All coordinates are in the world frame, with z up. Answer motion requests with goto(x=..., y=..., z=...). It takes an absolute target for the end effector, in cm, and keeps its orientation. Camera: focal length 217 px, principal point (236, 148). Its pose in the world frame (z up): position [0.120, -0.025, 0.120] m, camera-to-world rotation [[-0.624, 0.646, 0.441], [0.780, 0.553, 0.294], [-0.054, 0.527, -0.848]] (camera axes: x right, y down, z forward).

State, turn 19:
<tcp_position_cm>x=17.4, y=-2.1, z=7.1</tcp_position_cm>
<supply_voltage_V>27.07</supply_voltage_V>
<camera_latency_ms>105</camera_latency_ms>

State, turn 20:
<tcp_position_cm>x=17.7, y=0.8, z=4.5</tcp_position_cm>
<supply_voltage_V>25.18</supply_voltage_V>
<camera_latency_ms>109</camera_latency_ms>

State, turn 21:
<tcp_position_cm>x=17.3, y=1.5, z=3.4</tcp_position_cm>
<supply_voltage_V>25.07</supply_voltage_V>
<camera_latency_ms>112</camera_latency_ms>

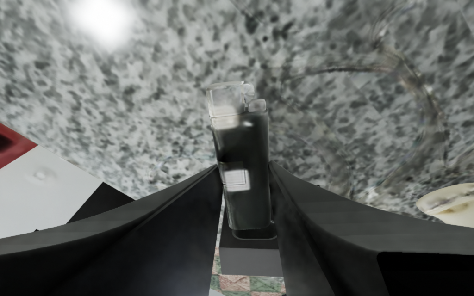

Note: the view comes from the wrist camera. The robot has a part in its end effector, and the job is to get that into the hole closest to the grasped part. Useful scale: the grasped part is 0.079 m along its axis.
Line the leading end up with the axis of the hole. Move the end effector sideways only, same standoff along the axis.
goto(x=17.1, y=1.8, z=3.6)

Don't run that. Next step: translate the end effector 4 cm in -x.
goto(x=13.3, y=1.5, z=3.4)
